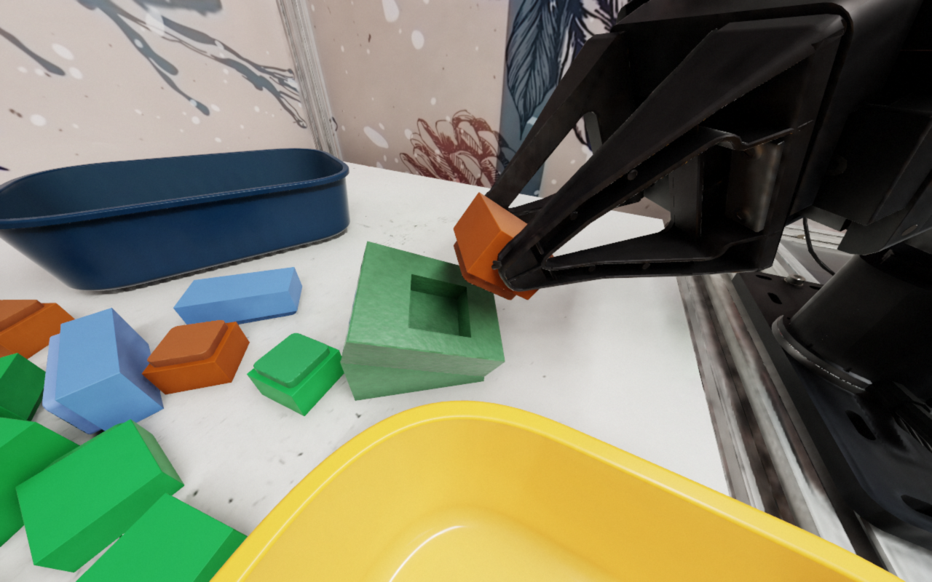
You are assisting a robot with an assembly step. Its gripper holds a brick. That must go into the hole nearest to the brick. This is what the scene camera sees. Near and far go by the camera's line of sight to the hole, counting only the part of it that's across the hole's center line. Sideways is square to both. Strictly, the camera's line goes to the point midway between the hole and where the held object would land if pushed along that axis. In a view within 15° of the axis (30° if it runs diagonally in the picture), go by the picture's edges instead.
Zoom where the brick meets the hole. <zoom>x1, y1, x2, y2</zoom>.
<zoom>370, 200, 580, 410</zoom>
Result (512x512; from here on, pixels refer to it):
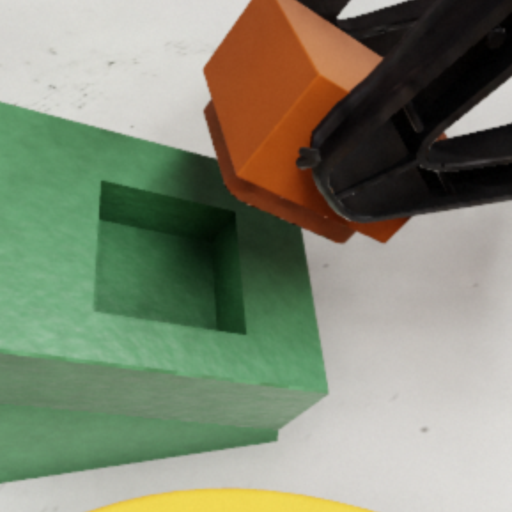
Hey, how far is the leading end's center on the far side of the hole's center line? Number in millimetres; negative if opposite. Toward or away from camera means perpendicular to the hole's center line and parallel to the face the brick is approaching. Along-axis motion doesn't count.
-3
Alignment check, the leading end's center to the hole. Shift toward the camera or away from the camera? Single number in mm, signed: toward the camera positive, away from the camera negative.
-3
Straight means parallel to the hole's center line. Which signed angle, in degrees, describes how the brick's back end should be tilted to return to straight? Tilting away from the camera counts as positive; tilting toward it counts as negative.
-17°
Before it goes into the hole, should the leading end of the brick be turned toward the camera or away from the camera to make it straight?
away
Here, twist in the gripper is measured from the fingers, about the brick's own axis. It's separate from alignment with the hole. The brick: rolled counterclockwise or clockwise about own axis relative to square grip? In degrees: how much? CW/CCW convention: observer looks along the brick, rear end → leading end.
0 degrees
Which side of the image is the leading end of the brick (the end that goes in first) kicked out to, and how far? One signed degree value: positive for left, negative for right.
3°
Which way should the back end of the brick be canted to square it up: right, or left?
It should be canted left.
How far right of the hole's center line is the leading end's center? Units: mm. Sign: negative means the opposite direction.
7
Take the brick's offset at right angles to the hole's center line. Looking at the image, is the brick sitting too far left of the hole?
No
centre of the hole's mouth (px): x=172, y=255
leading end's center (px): x=272, y=175
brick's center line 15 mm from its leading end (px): x=326, y=111
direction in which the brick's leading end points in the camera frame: [-0.57, 0.68, 0.46]
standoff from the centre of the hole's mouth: 38 mm
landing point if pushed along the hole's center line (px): x=189, y=283
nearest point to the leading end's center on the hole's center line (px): x=249, y=143
